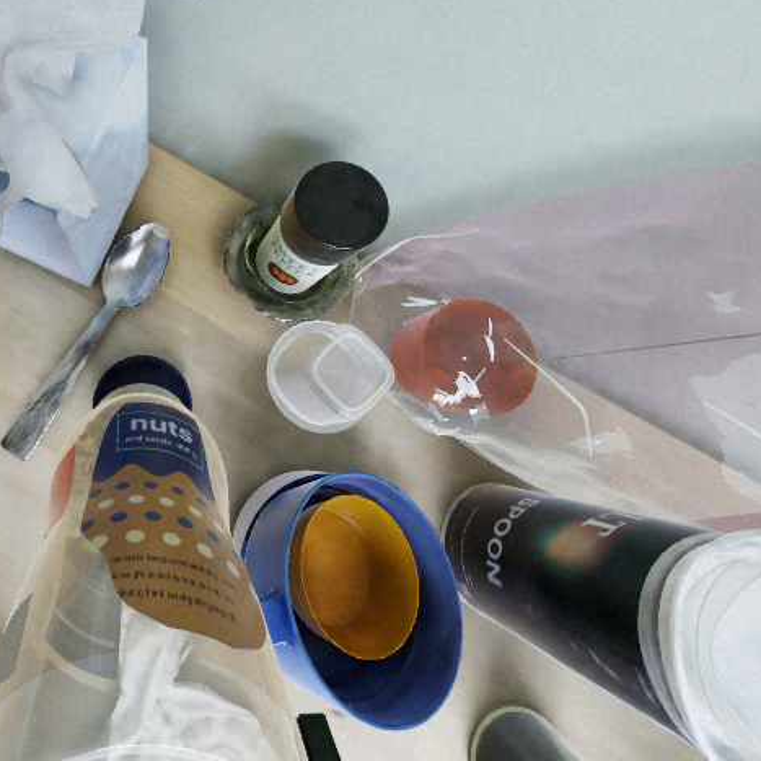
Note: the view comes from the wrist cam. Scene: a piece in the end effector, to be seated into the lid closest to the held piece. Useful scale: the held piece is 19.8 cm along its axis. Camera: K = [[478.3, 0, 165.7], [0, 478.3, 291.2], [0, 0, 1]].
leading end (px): [140, 431]
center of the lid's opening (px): [142, 404]
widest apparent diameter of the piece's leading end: 102 px
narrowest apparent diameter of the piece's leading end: 95 px
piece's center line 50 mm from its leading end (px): [139, 476]
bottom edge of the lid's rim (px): [142, 454]
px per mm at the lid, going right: 1.5
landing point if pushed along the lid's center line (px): [141, 429]

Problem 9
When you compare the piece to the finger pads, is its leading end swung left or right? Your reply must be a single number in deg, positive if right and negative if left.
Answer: 0

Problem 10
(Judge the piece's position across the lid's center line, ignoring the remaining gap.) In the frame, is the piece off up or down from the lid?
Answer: down

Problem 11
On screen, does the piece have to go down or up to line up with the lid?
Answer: Up

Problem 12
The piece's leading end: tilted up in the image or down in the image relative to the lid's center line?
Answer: up

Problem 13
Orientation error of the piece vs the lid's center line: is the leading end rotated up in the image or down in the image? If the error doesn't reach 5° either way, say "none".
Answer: up
